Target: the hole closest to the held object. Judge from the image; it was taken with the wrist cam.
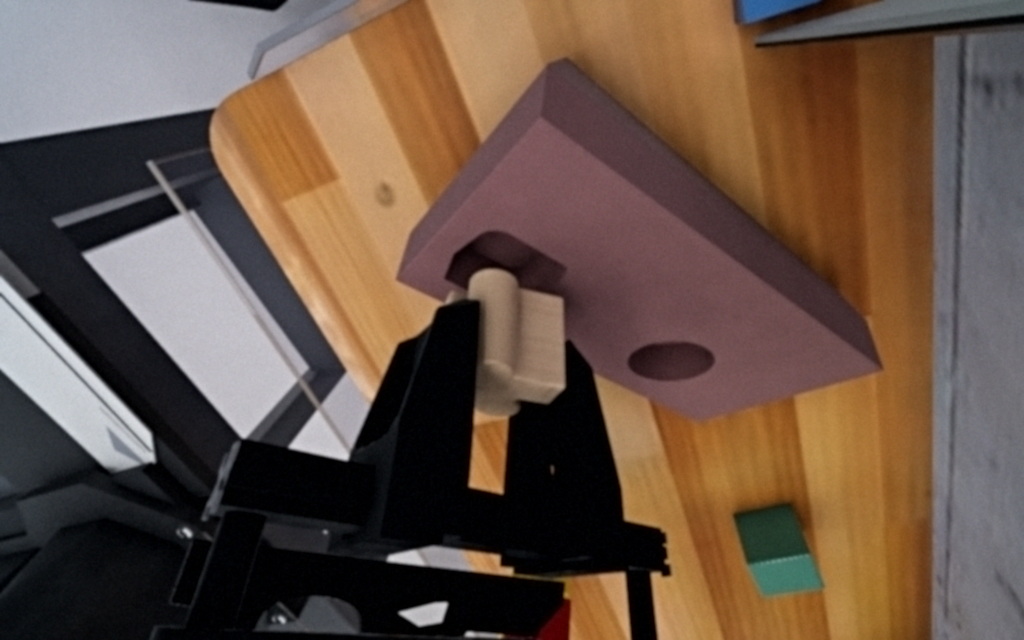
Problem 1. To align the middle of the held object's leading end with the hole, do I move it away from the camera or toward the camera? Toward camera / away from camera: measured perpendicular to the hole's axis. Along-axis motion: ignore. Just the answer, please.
toward

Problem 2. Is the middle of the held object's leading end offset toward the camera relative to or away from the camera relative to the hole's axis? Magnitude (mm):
away, 1.6 mm

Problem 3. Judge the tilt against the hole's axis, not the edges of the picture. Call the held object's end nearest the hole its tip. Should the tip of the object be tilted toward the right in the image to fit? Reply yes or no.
yes

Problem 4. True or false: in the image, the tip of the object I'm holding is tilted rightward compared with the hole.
False

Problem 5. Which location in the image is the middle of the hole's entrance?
(503, 273)

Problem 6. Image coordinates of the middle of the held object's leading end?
(499, 305)

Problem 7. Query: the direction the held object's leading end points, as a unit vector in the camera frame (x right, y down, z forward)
[0.04, -0.84, 0.54]

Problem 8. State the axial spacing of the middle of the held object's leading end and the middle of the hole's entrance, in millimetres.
9.7 mm

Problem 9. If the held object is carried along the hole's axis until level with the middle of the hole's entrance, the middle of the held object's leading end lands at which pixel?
(504, 277)

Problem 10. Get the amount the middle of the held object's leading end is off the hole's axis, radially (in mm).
1.6 mm
